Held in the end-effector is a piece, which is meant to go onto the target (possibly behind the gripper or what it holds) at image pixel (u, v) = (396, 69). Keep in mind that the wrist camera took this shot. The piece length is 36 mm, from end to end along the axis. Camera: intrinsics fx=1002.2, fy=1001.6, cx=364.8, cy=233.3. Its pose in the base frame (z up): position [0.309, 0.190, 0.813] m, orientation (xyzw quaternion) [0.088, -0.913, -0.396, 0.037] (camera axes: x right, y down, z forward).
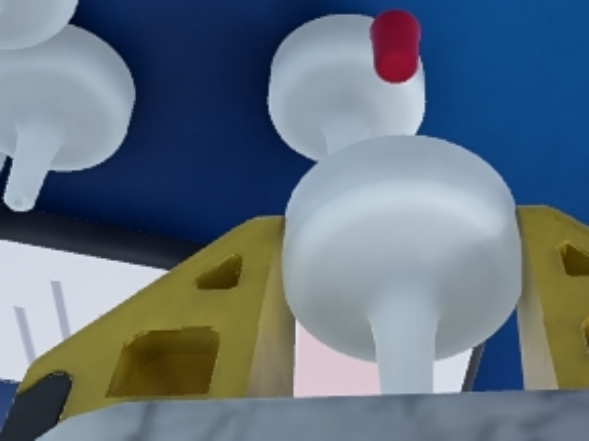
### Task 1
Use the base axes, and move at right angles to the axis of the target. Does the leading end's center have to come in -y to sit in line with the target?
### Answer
Yes
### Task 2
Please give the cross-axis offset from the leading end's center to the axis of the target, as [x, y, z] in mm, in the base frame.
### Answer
[0.3, -1.5, 0.0]
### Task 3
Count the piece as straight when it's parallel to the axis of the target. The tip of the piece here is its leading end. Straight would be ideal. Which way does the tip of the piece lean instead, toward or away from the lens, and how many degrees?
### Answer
Away from the lens, 8°
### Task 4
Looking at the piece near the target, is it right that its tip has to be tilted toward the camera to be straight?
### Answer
Yes
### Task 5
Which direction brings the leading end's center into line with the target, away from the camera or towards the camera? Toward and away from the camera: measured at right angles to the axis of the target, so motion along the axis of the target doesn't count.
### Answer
Towards
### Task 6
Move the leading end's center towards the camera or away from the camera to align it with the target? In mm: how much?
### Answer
1.5 mm towards
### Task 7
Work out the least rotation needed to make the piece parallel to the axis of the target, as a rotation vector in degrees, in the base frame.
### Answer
[-8, -2, 0]
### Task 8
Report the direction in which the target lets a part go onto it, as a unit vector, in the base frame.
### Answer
[0.00, 0.00, -1.00]
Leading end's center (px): (400, 230)
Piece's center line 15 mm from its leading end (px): (403, 305)
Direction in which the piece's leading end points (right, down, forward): [0.00, -0.63, 0.77]
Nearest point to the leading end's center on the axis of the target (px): (401, 223)
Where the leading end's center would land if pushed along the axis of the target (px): (395, 77)
